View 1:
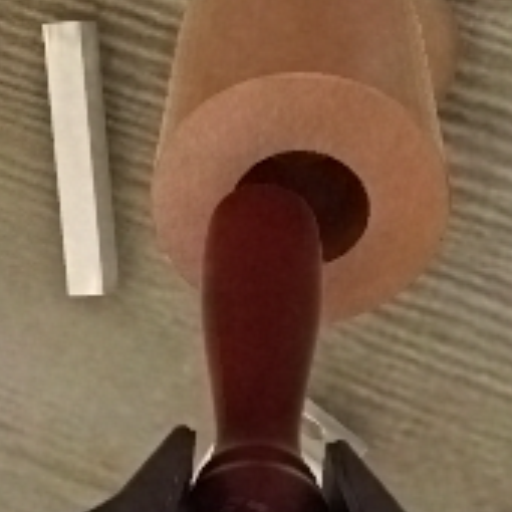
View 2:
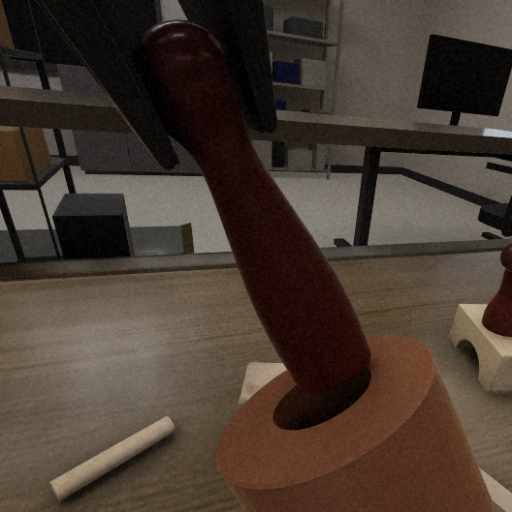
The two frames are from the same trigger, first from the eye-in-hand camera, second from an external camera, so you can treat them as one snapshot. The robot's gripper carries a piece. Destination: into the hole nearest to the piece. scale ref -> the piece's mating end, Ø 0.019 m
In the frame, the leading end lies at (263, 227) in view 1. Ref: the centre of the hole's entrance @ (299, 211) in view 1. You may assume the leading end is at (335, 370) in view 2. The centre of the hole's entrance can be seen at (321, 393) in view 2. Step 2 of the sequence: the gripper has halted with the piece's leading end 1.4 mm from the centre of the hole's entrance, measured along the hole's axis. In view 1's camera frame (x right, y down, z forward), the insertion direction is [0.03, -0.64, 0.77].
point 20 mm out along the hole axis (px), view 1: (299, 286)
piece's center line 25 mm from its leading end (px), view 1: (259, 325)
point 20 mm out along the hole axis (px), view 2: (279, 310)
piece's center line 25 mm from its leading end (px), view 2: (285, 269)
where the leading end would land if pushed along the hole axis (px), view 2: (338, 375)
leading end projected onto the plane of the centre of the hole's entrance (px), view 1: (263, 222)

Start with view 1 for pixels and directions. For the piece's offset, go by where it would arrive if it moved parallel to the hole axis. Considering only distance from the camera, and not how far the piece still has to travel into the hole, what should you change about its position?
Move it closer to the camera

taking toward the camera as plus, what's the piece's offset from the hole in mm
-2.4 mm
